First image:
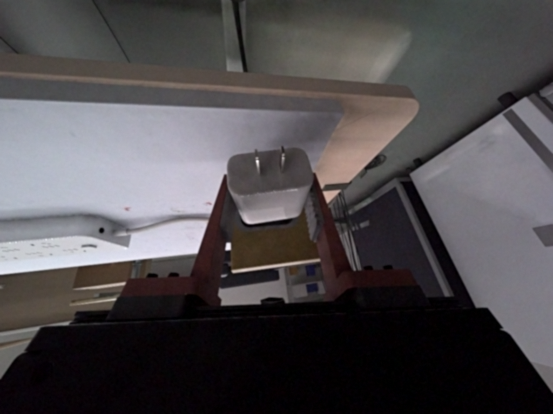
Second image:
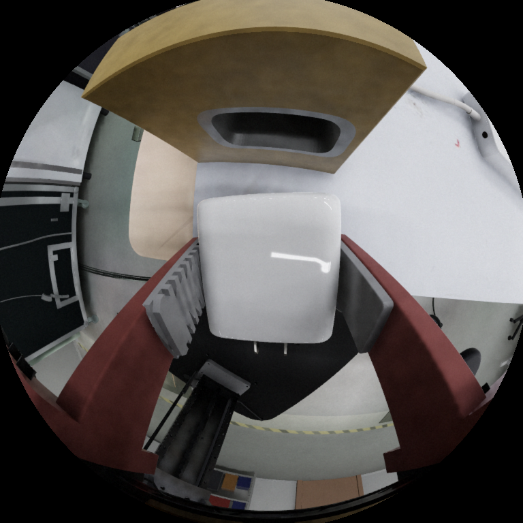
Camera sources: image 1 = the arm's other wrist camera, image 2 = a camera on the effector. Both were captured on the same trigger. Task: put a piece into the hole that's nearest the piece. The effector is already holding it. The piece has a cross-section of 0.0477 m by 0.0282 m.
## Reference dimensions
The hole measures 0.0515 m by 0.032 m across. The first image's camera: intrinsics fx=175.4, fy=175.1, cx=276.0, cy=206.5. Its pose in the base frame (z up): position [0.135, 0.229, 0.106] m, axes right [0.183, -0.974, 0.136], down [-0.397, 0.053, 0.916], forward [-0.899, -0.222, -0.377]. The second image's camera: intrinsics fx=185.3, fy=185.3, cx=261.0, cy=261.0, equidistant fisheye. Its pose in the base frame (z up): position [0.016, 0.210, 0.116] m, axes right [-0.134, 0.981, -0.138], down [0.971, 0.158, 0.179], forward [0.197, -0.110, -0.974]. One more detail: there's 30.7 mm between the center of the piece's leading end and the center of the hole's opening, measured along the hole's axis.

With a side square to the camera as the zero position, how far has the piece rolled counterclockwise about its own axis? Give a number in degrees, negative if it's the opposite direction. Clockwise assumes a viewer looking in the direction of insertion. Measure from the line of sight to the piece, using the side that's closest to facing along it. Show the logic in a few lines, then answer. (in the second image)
Across its leading end, its midline runs from x=208, y=203 to x=334, y=197
Square to the camera, that would run from x=205, y=202 to x=332, y=198
So it's rolled about 7° counterclockwise
Final answer: +7

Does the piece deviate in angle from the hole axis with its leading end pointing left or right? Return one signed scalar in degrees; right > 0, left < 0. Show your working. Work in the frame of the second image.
Leading end at x=268, y=198
50 mm back along its center line: x=271, y=326
If it were straight, that would be at x=251, y=325
The difference has a component of 20.1 px right
At about 2.44 px/mm, that's 20.1 / 2.44 = 8.2 mm
Its back end leans asin(8.2 / 50) = 9° that way, so its leading end points left
Final answer: -9

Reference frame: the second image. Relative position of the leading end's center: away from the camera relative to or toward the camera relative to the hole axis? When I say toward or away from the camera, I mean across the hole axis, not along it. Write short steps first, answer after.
The second image: leading end at x=268, y=198, hole at x=275, y=133
The first image: leading end at x=270, y=205, hole at x=266, y=210
Let g be the gap along the axis, d the offset away from the second image's camera, and s the offset to the right in the second image
s ≈ 0.8 mm
In the second image it looks 23.0 mm out along the axis: 0.88 g + 0.48 d = 23.0
In the first image it looks 4.8 mm out along the axis: 0.4 g + 0.87 d - 0.27 s = 4.8
Solving: g = 30.7 mm, d = -8.3 mm
Final answer: Toward

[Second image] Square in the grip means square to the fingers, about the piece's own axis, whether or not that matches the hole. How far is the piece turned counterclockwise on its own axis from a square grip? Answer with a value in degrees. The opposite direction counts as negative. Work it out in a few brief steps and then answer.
Across its leading end, its midline runs from x=208, y=203 to x=334, y=197
Square in the fingers, that would run from x=204, y=202 to x=332, y=198
So it's rolled about 8° counterclockwise
Final answer: +8

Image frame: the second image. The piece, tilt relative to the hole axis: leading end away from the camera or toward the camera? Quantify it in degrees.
0°
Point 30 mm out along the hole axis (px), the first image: x=271, y=196
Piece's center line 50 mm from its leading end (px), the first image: x=269, y=167
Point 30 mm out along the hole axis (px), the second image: x=266, y=199
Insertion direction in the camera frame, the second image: [0.13, -0.97, -0.20]
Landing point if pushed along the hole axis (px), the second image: x=278, y=124
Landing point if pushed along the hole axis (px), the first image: x=265, y=218

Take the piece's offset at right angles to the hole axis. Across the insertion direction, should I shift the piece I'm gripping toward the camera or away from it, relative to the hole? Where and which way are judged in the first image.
I should shift it away from the camera.
